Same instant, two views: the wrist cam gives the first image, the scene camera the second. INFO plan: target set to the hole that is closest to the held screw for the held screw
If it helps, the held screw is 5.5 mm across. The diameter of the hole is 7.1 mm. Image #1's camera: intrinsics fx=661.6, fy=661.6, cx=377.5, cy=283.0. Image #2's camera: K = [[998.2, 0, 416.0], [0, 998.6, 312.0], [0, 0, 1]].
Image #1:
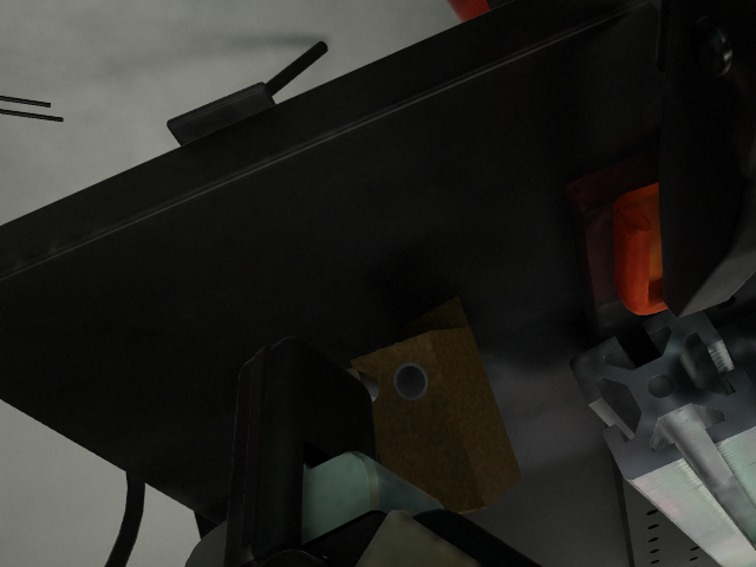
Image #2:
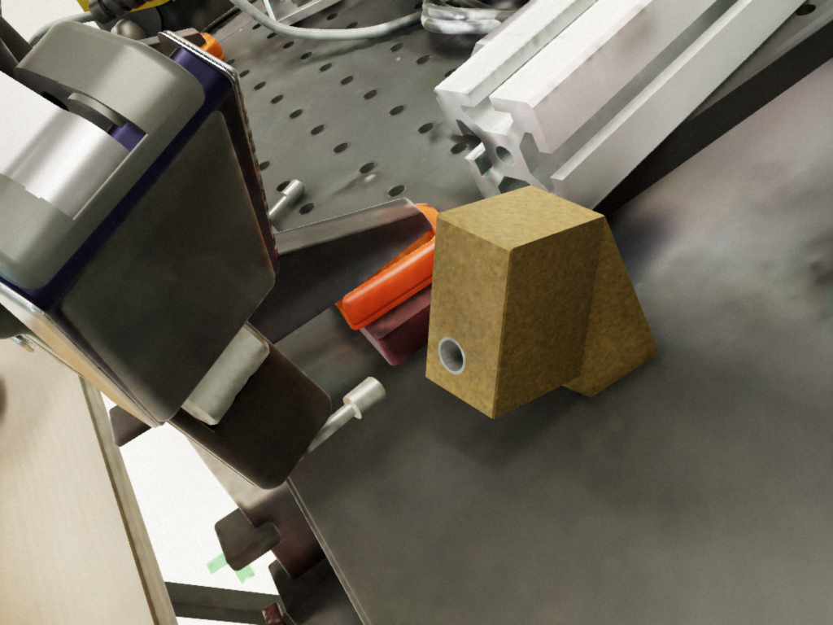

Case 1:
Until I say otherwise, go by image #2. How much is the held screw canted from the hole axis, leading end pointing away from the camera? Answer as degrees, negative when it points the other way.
-12.7

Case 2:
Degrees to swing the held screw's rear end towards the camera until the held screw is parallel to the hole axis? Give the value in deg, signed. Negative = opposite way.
+12.7

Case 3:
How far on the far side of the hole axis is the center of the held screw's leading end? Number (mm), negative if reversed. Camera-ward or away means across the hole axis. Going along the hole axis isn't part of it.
+0.4

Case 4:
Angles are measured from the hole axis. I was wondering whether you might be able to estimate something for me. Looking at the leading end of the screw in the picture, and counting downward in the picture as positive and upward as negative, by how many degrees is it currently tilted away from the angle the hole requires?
-15.4°
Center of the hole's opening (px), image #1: (410, 381)
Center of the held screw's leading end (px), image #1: (369, 390)
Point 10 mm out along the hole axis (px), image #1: (391, 386)
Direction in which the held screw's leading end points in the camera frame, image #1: [0.54, 0.34, 0.77]
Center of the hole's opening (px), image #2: (451, 355)
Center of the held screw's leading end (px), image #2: (377, 386)
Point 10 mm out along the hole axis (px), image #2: (417, 370)
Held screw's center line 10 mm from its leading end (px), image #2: (342, 416)
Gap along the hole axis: 20.8 mm
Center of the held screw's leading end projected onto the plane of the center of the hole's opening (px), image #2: (450, 355)
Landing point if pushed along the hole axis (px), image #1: (411, 380)

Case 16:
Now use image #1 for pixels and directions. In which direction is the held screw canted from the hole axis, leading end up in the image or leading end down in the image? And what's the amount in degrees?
19.8° down

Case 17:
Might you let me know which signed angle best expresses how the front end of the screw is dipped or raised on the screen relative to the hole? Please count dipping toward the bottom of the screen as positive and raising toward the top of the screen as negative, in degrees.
+19.8°
